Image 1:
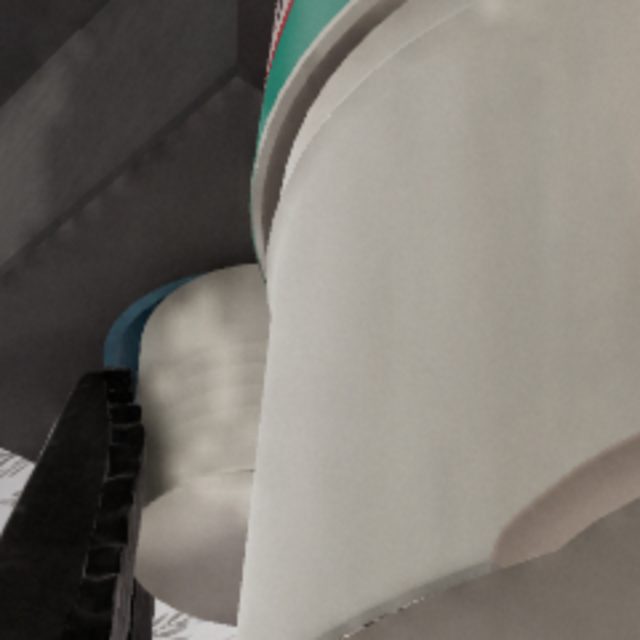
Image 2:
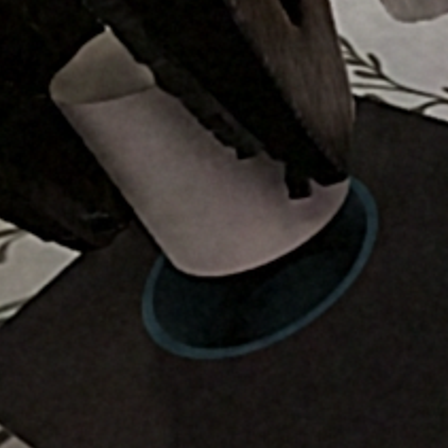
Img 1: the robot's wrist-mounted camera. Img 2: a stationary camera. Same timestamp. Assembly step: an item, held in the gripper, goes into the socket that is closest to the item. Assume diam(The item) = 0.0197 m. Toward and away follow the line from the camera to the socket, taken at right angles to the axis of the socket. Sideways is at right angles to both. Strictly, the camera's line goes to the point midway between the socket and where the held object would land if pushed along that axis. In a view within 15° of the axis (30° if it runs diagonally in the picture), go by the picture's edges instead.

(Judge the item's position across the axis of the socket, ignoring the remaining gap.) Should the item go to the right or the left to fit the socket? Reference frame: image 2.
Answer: It should go to the left.

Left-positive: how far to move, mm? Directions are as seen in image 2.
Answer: 2.7 mm

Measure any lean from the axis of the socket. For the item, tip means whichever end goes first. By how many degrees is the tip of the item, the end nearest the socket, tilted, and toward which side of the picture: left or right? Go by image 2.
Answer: 4° to the left

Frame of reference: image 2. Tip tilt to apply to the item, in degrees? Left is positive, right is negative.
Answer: -4°

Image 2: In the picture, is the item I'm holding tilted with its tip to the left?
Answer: Yes

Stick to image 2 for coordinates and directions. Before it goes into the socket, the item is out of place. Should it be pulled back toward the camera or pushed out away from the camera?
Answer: Pulled back

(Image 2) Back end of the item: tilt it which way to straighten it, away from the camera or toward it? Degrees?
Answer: Toward the camera, 6°
